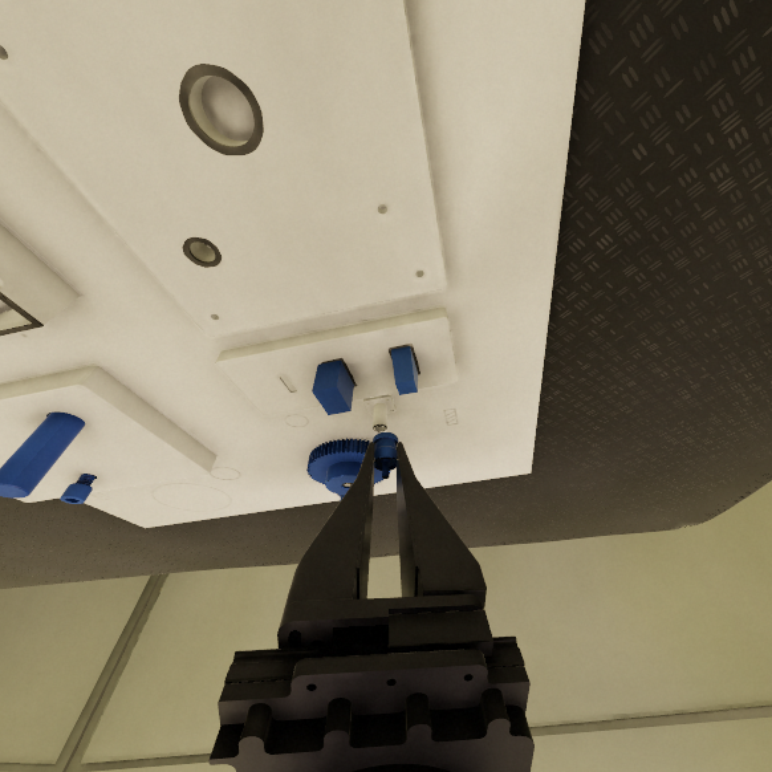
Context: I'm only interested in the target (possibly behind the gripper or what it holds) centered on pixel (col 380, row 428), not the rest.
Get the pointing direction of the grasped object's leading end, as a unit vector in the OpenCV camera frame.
[-0.04, -0.54, 0.84]

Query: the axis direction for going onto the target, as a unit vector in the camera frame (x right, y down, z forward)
[-0.05, -0.64, 0.76]

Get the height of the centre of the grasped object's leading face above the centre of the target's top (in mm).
8.2 mm

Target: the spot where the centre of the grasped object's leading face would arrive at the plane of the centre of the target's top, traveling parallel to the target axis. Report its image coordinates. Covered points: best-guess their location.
(385, 426)

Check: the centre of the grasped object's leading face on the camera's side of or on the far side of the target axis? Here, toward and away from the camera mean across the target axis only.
Camera's side

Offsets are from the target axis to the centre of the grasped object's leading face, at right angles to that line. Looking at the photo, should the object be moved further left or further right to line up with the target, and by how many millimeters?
Further left, 3.3 mm

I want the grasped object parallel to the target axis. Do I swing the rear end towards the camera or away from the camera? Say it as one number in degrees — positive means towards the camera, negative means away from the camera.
-7

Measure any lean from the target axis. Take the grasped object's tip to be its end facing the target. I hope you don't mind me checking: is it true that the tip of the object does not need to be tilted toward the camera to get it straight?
No

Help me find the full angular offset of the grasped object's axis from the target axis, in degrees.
7 deg
